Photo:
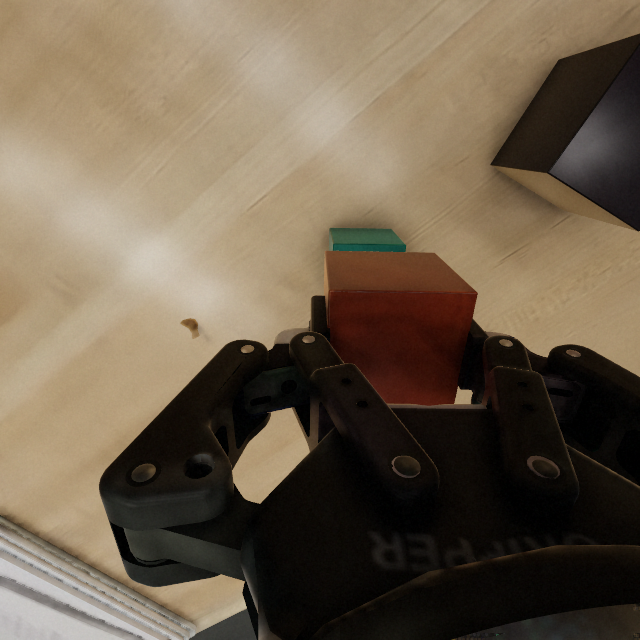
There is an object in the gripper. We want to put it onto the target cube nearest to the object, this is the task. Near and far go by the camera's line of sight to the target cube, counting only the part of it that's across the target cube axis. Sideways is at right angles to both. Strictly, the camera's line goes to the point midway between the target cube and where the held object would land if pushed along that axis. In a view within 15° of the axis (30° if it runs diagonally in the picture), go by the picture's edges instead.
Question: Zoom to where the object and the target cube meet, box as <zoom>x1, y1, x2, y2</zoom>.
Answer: <zoom>270, 170, 500, 400</zoom>
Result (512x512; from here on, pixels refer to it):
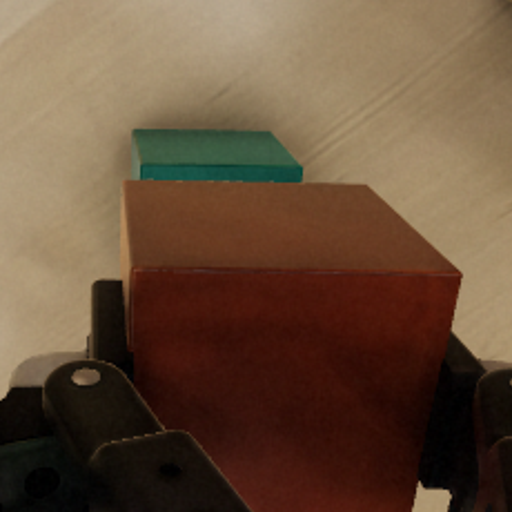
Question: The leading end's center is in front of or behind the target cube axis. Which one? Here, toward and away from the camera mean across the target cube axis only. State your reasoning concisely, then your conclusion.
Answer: Leading end at (235, 295), target cube at (217, 243)
Gap along the axis ≈ 58.9 mm
Pushed straight on, it lands at (202, 211)
Its miss has a component of 35.0 px toward the viewer
Scale that way ≈ 3.37 px/mm
Offset = 35.0 / 3.37 = 10.4 mm
Answer: in front
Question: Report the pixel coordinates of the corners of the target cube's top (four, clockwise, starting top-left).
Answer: (141, 163), (306, 166), (287, 316), (135, 314)
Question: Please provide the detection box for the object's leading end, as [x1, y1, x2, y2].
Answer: [116, 178, 368, 398]
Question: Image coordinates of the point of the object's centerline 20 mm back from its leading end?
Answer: (249, 336)
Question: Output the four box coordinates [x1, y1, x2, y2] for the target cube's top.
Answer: [135, 163, 306, 316]
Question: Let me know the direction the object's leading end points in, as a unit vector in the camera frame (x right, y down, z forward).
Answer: [-0.01, -0.43, 0.90]
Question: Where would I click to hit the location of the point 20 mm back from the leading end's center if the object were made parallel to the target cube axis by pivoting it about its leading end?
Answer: (250, 336)
